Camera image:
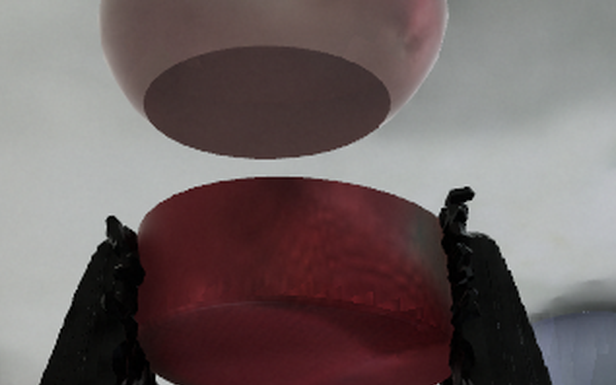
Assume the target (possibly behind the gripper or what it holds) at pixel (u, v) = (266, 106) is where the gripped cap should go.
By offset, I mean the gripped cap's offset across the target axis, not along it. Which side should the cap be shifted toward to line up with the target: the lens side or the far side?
the lens side
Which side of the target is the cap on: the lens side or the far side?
the far side
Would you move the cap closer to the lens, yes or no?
Yes
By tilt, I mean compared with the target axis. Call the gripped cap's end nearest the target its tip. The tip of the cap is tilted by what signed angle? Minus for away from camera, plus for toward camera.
+4°
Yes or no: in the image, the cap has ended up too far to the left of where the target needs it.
No
